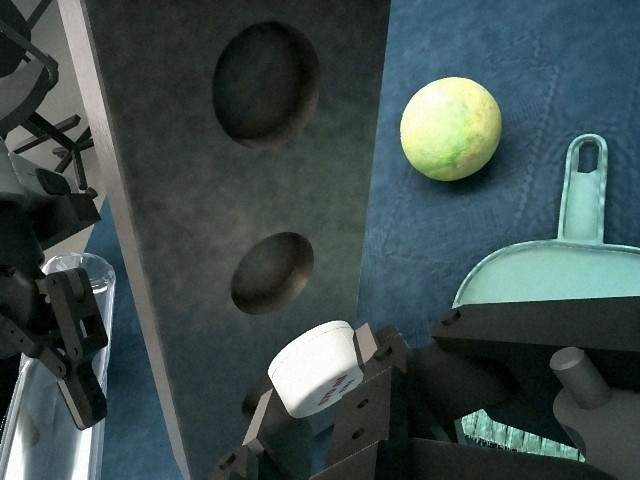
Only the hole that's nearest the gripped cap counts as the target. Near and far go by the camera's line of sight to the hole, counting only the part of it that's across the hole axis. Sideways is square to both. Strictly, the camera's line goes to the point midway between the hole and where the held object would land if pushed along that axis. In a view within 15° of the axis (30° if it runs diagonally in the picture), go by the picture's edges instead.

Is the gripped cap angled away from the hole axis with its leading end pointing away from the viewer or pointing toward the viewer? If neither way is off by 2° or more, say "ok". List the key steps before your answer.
If it were straight, the gripped cap would be seen about 57° from end-on
It's seen about 70° from end-on
Its tail end leans 70 - 57 = 13° away from the viewer, so its leading end points toward the viewer
=> toward
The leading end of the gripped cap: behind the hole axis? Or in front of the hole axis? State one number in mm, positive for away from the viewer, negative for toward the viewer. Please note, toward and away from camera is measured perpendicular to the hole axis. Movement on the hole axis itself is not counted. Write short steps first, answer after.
Leading end at (309, 348), hole at (274, 274)
Gap along the axis ≈ 29.1 mm
Pushed straight in, it lands at (267, 302)
Its miss has a component of 15.2 px away from the viewer
Scale that way ≈ 1.74 px/mm
Offset = 15.2 / 1.74 = 8.7 mm
=> 8.7
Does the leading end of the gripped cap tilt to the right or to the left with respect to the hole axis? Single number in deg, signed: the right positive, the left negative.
10
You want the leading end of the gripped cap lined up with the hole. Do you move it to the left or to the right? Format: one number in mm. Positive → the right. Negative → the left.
9.1
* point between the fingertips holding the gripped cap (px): (332, 388)
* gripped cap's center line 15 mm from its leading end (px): (331, 386)
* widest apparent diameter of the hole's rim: 98 px
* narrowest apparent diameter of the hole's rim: 66 px
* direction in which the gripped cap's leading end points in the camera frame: [-0.51, -0.69, 0.51]
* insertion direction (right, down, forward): [-0.58, -0.47, 0.67]
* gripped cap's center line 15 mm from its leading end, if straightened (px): (334, 378)
